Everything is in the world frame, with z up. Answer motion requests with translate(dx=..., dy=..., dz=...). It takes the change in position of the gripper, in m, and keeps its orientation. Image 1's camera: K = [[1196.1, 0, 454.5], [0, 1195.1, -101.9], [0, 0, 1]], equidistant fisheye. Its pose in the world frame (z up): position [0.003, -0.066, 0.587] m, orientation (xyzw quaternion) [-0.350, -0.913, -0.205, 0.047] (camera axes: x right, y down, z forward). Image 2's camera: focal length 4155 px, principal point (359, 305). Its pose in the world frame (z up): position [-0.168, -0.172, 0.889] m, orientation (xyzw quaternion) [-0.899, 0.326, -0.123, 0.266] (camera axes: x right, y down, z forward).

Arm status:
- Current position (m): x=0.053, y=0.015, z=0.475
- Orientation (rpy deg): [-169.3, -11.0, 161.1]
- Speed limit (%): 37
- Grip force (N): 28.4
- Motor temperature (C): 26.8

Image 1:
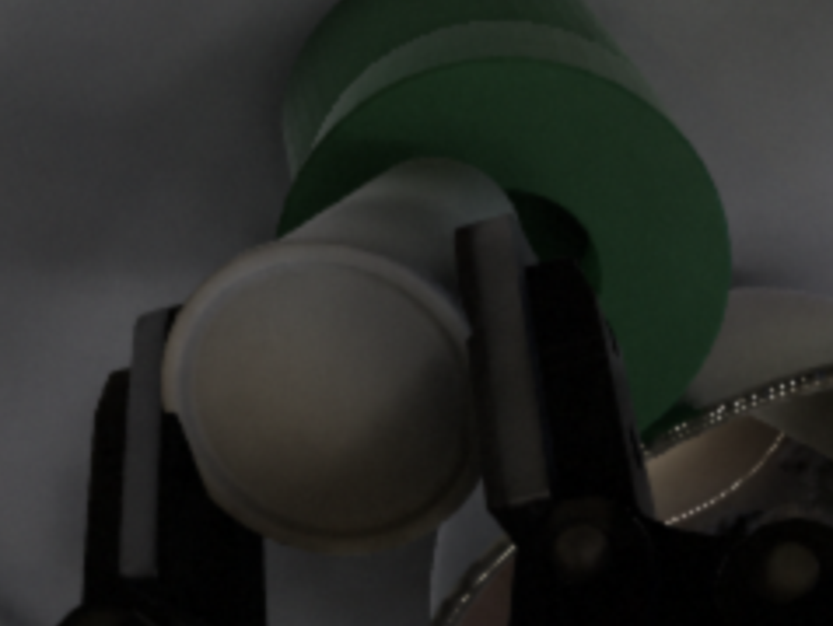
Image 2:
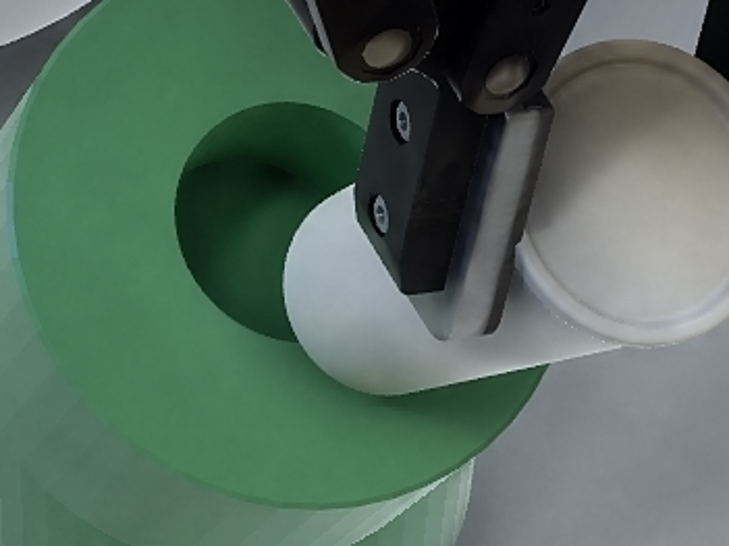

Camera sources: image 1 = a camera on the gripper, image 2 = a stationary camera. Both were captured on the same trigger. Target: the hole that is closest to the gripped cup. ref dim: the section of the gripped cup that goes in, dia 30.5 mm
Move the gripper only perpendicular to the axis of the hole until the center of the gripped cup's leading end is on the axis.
translate(dx=-0.002, dy=0.013, dz=0.005)
